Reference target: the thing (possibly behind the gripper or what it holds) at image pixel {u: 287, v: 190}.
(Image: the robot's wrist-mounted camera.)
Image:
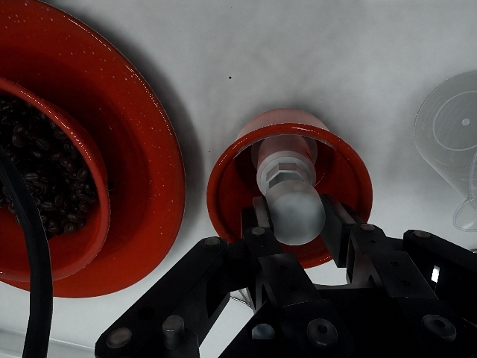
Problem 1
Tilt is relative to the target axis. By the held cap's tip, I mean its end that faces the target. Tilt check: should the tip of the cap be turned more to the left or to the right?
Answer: right
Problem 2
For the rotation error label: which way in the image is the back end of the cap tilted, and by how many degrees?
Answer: Right, 8°
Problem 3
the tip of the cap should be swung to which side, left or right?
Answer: right
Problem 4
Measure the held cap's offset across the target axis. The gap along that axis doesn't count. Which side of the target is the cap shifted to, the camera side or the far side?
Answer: The far side, 2.4 mm.
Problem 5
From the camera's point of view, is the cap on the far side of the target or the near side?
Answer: The far side
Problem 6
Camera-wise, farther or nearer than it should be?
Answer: Farther
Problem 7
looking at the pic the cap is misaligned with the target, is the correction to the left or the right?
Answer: to the left
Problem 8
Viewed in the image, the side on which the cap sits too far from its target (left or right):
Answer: Right
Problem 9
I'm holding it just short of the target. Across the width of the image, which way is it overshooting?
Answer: To the right.
